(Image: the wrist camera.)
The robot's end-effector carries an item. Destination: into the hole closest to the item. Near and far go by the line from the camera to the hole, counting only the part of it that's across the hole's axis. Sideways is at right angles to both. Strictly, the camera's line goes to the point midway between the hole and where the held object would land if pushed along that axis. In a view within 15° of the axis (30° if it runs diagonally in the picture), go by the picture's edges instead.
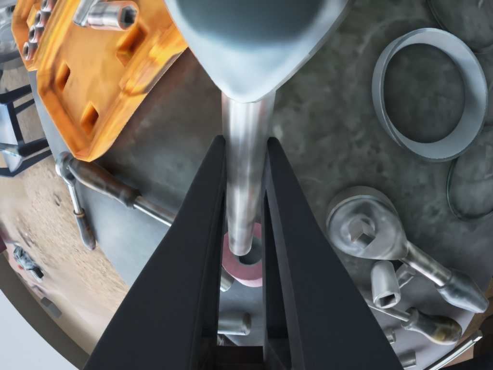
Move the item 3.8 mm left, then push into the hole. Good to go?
Not yet. That move goes the wrong way. Swing the item's back end 12° left and 3° to the near side, pivoting on its leading end. Move the item 3.8 mm right. Then push it straight in.
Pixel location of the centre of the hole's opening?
(249, 250)
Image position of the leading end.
(240, 246)
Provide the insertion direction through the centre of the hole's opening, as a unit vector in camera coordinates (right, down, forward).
[0.12, 0.51, 0.85]
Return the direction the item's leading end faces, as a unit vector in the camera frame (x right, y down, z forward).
[-0.05, 0.62, 0.79]
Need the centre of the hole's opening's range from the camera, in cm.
14.3 cm
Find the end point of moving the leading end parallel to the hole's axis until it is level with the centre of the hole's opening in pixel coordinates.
(242, 250)
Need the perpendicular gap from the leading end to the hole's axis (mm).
4.2 mm
